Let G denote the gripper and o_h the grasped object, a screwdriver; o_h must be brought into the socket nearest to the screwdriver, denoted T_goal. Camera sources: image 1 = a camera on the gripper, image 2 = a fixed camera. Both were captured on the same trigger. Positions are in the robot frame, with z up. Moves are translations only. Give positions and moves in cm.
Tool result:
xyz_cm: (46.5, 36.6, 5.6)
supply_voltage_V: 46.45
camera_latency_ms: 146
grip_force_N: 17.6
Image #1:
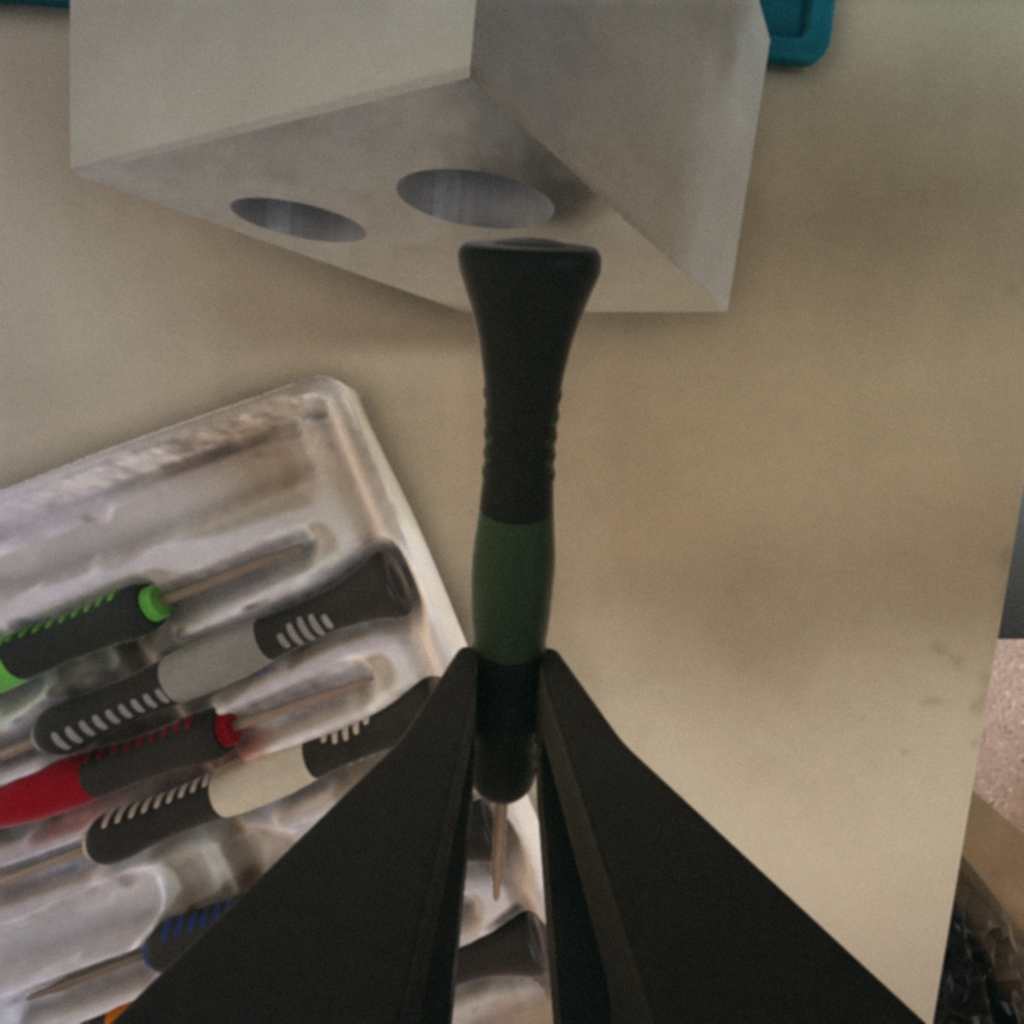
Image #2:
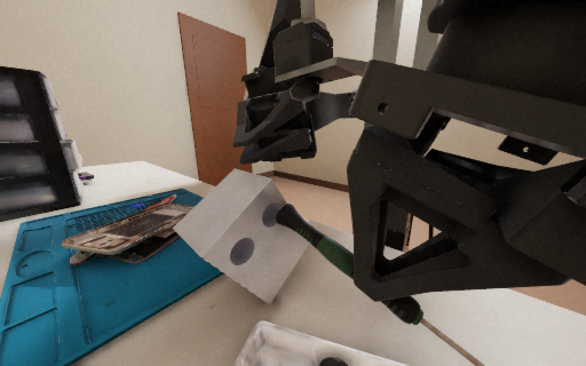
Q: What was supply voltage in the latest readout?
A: 46.45 V
